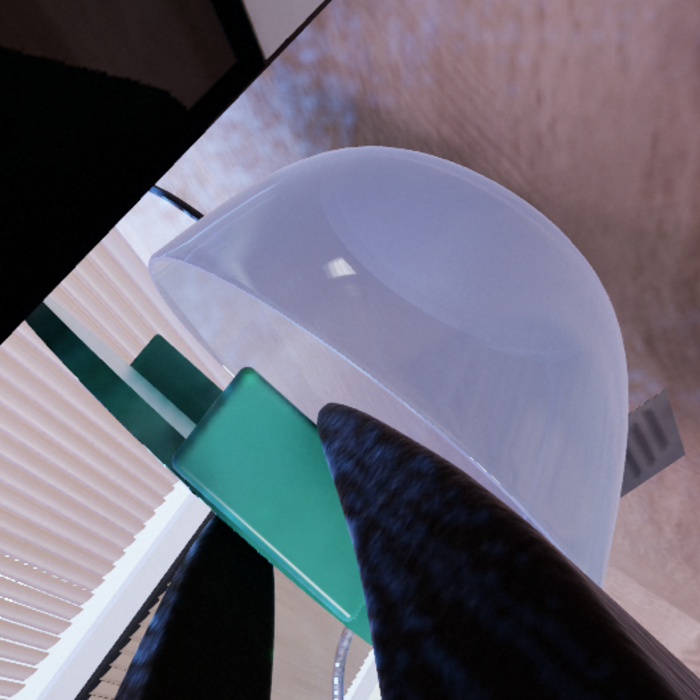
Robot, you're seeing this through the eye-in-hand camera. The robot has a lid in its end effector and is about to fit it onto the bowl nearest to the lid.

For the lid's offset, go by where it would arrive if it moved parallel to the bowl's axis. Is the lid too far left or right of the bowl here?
left
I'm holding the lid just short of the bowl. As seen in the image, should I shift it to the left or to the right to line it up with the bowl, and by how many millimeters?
To the right, 25.5 mm
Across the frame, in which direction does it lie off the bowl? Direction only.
left
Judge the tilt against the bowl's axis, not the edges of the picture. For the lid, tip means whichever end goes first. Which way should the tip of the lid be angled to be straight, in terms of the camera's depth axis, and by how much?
Away from the camera, 3.1°
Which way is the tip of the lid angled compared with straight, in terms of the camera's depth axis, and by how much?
Toward the camera, 3.1°
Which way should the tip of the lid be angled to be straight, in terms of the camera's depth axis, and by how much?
Away from the camera, 3.1°
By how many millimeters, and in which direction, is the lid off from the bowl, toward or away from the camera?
8.3 mm away from the camera
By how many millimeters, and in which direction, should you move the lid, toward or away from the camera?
8.3 mm toward the camera
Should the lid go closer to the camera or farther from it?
Closer
